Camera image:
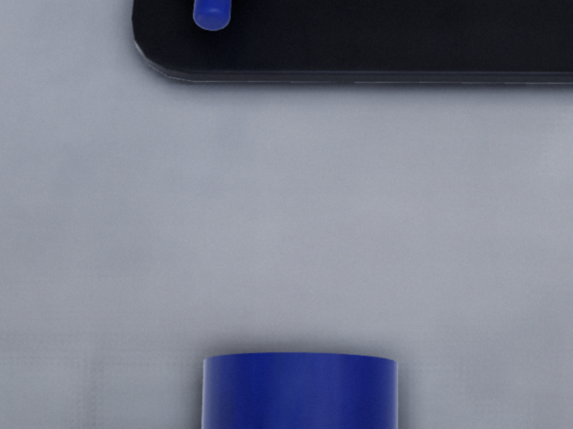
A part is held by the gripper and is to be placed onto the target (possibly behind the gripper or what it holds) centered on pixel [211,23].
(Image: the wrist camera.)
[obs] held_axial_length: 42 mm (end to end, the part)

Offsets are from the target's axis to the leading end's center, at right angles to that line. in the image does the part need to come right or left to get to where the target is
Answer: left
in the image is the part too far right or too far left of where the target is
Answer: too far right
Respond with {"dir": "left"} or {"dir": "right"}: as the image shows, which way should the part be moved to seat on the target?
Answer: {"dir": "left"}
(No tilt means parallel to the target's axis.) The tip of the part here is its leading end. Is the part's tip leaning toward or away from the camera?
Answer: It's leaning toward the camera.
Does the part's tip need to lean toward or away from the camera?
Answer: It needs to lean away from the camera.
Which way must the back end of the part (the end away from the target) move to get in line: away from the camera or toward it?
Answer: Toward it
